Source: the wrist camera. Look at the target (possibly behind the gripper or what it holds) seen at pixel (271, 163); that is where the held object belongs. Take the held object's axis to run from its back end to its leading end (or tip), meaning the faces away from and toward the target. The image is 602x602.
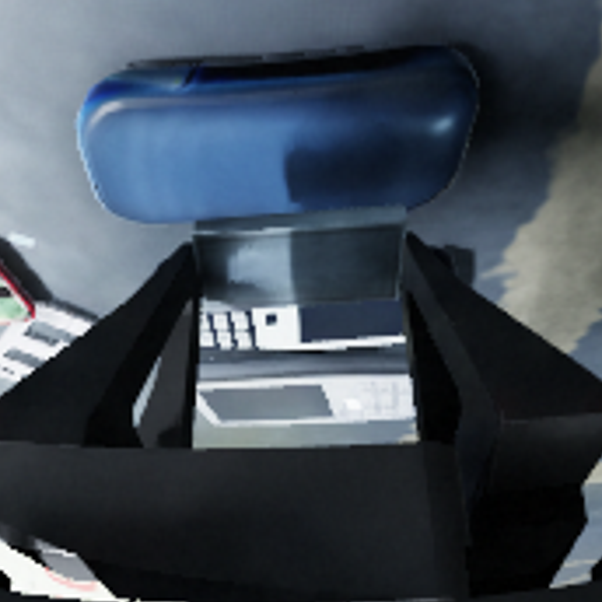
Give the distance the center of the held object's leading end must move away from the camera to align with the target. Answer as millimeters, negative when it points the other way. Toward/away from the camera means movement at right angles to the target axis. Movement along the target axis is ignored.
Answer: -0.4
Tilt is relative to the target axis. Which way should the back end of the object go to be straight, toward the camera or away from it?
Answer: Away from the camera, by 6°.
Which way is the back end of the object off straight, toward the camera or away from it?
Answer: Toward the camera, by 6°.
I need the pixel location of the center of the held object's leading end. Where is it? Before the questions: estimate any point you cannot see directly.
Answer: (297, 254)
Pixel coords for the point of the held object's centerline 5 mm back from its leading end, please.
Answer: (297, 268)
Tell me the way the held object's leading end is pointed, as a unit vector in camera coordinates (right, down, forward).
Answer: [0.03, -0.76, 0.64]
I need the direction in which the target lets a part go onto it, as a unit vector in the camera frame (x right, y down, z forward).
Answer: [0.03, -0.83, 0.56]
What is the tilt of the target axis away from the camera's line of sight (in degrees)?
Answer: 45
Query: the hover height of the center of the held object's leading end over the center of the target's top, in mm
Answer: 31.8
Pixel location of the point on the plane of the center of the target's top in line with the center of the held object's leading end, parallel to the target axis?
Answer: (297, 164)
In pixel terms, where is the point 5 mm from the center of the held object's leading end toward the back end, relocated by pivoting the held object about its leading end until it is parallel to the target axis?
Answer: (297, 270)
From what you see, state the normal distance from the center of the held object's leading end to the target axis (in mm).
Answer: 7.2
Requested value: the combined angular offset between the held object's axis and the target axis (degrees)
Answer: 6
